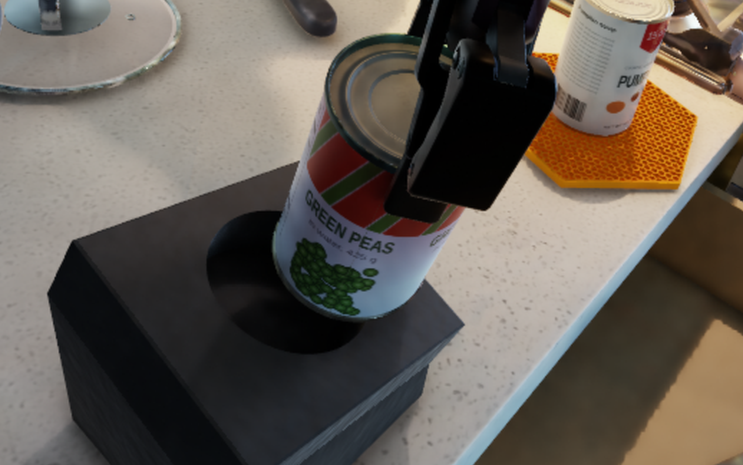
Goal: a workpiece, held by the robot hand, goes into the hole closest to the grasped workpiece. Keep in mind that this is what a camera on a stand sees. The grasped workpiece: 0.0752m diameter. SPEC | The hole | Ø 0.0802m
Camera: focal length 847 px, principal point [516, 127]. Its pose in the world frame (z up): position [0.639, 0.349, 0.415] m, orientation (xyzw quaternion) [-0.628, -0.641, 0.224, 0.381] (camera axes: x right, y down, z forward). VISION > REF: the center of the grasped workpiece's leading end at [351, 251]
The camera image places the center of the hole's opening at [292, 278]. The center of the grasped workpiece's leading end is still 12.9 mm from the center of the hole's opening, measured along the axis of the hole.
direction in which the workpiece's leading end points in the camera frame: [-0.38, 0.63, 0.68]
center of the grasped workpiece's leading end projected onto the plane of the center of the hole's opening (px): [339, 267]
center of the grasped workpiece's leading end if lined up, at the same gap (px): [304, 261]
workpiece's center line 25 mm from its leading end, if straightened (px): [375, 219]

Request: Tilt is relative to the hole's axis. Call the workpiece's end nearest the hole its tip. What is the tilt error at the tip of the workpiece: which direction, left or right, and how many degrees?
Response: Right, 7°

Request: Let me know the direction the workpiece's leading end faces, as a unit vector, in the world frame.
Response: [-0.16, -0.17, -0.97]

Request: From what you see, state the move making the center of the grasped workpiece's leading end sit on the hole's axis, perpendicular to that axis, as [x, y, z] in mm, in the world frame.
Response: [16.0, -21.1, 8.1]

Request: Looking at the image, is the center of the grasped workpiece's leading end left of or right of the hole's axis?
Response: right

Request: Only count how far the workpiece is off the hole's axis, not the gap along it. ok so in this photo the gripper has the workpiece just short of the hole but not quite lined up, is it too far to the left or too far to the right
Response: too far to the right

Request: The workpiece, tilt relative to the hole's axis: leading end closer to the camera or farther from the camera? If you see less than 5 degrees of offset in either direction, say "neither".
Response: farther

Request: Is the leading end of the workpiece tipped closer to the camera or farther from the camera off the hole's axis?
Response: farther

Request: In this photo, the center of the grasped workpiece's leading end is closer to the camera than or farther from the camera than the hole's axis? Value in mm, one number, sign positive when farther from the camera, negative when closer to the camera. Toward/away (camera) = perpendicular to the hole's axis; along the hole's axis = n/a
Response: 23

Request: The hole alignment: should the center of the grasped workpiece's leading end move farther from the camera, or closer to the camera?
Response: closer

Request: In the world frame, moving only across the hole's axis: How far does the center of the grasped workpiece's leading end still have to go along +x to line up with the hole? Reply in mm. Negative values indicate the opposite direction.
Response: 16
